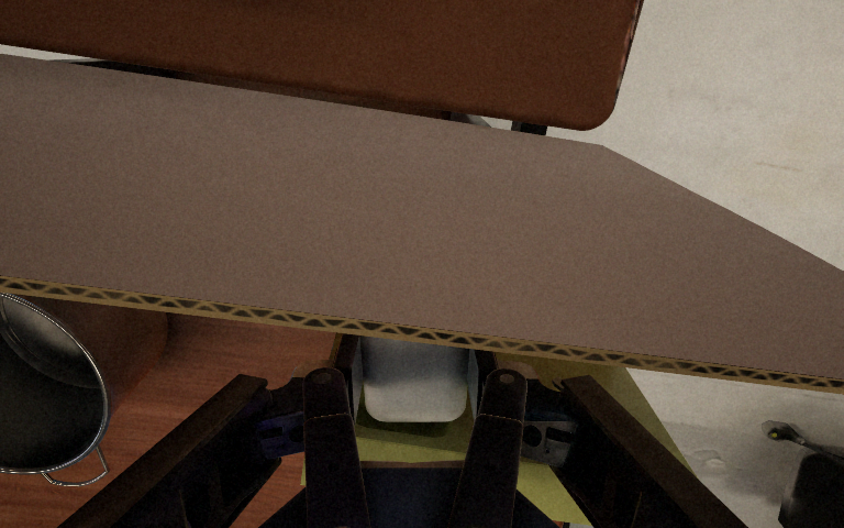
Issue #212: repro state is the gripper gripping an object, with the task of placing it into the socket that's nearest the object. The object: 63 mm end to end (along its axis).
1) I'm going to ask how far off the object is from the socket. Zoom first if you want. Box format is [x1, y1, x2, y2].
[300, 260, 540, 500]
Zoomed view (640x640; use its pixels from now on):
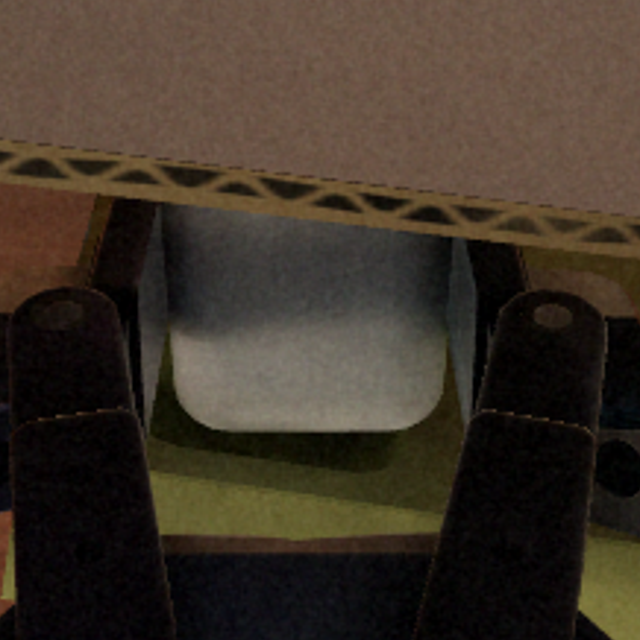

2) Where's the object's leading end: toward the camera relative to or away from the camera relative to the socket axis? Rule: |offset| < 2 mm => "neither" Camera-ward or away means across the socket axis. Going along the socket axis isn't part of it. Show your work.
Leading end at [309, 368], socket at [269, 398]
Gap along the axis ≈ 7.8 mm
Pushed straight in, it lands at [299, 410]
Its miss has a component of 5.3 px toward the camera
Scale that way ≈ 4.26 px/mm
Offset = 5.3 / 4.26 = 1.2 mm
=> neither

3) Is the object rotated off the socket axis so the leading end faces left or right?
Right

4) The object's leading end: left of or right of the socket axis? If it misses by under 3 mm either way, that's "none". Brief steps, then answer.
Leading end at [309, 368], socket at [269, 398]
Gap along the axis ≈ 7.8 mm
Pushed straight in, it lands at [299, 410]
Its miss has a component of 32.2 px right
Scale that way ≈ 6.7 px/mm
Offset = 32.2 / 6.7 = 4.8 mm
=> Right

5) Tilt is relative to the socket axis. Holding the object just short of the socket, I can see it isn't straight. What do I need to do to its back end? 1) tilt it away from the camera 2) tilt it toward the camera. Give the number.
1

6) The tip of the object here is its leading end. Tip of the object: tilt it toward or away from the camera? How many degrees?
Toward, 14°
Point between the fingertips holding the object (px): [310, 206]
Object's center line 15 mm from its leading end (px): [309, 297]
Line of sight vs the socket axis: 52 degrees
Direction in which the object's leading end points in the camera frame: [0.00, 0.81, 0.58]
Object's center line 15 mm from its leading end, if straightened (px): [329, 283]
